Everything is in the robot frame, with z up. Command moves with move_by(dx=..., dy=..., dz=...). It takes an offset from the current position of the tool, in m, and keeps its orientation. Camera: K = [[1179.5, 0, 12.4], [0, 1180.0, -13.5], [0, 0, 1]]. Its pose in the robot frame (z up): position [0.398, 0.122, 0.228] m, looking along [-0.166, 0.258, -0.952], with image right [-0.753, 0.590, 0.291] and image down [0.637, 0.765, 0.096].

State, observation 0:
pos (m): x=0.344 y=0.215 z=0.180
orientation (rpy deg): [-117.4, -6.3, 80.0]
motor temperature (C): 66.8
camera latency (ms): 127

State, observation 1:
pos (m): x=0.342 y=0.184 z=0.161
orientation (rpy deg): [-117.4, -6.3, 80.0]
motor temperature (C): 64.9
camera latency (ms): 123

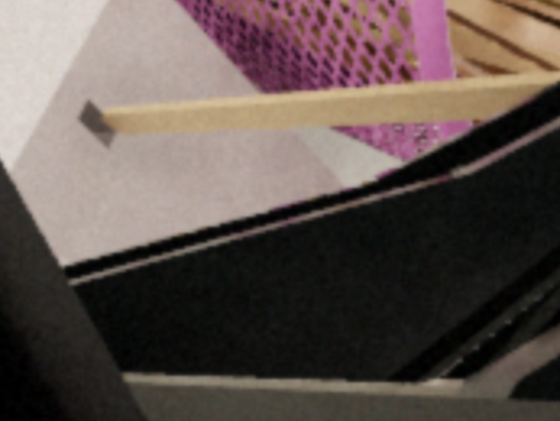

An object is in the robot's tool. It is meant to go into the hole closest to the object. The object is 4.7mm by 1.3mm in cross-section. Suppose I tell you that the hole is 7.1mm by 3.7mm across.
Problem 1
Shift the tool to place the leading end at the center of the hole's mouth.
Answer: move_by(dx=0.001, dy=0.002, dz=-0.006)
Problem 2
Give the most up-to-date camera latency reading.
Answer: 123 ms
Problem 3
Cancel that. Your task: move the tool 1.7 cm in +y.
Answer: move_by(dx=0.000, dy=0.017, dz=0.000)
